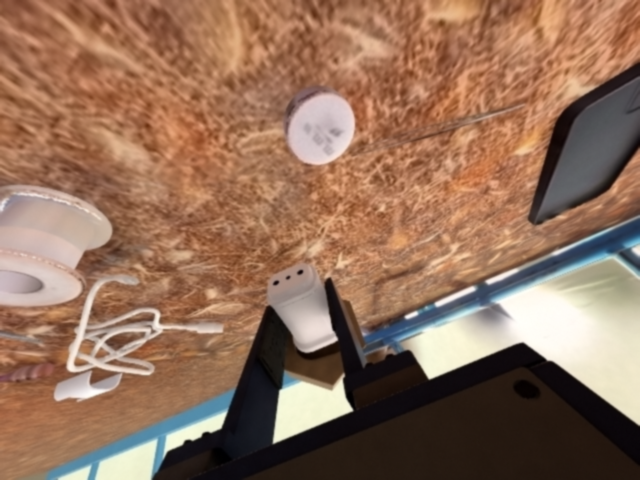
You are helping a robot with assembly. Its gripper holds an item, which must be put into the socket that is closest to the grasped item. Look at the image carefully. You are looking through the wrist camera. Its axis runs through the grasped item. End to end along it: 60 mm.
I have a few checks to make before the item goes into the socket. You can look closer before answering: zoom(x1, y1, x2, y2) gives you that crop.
zoom(260, 250, 390, 380)
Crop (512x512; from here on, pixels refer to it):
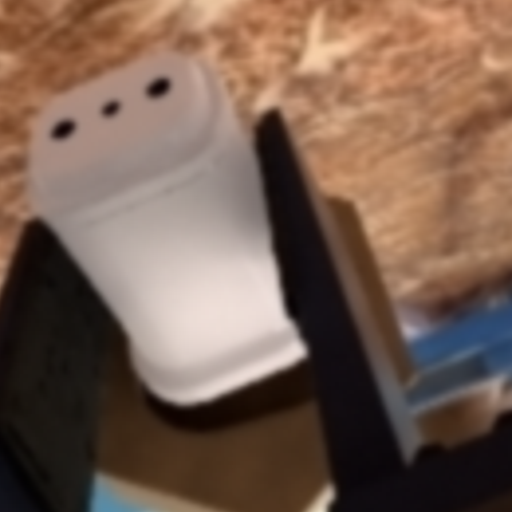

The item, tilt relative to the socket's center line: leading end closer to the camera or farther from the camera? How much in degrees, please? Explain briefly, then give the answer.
Leading end at [235, 309]
50 mm back along its center line: [134, 146]
If it were straight, that would be at [229, 209]
The difference has a component of 83.4 px farther from the camera
At about 5.45 px/mm, that's 83.4 / 5.45 = 15.3 mm
Its rear end leans asin(15.3 / 50) = 18° that way, so its leading end points closer to the camera
Final answer: closer, 18 degrees

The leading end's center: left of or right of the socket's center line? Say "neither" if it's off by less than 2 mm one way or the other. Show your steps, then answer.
Leading end at [235, 309], socket at [235, 323]
Gap along the axis ≈ 9.8 mm
Pushed straight in, it lands at [236, 324]
Its miss has a component of 0.7 px right
Scale that way ≈ 4.63 px/mm
Offset = 0.7 / 4.63 = 0.2 mm
Final answer: neither

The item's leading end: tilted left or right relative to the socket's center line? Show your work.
Leading end at [235, 309]
50 mm back along its center line: [134, 146]
If it were straight, that would be at [229, 209]
The difference has a component of 95.1 px left
At about 5.88 px/mm, that's 95.1 / 5.88 = 16.2 mm
Its rear end leans asin(16.2 / 50) = 19° that way, so its leading end points right
Final answer: right

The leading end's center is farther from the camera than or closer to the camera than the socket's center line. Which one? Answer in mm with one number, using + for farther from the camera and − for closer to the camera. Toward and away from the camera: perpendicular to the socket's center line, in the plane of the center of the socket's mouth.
-0.2
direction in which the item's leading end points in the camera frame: [0.36, 0.79, 0.50]
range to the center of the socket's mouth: 20.2 cm
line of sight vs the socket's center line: 17 degrees
